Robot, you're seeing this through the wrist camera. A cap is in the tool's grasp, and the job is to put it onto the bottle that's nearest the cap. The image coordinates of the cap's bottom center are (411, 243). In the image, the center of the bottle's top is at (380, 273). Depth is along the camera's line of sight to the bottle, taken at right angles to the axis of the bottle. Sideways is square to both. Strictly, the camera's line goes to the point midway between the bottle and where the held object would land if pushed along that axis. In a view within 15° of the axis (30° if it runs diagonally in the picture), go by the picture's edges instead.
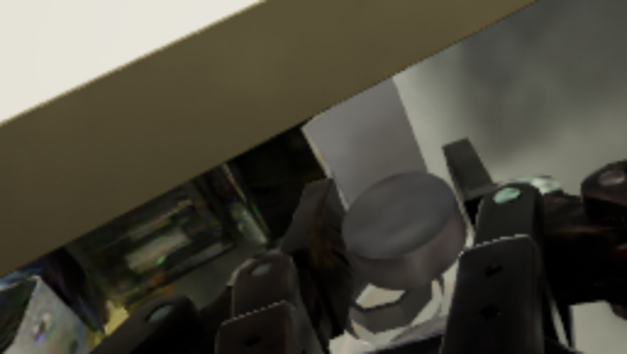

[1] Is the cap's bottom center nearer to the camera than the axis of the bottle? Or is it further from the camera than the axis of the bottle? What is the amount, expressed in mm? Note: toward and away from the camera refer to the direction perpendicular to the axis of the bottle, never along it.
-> further, 1.2 mm
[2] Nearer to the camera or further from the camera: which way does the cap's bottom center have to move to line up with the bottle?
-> nearer
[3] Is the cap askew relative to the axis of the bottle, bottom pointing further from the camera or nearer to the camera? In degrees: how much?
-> nearer, 0.3 degrees
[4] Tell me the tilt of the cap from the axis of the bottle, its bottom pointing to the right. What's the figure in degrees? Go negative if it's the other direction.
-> 0.6
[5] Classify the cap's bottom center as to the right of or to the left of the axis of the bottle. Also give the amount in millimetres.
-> right, 9.8 mm
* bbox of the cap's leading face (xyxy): [357, 201, 467, 291]
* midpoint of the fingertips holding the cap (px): (400, 194)
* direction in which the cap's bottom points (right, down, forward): [0.29, 0.78, 0.56]
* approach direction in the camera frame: [0.28, 0.78, 0.56]
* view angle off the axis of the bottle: 45.1 degrees
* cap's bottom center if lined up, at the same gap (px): (376, 265)
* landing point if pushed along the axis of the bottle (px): (415, 252)
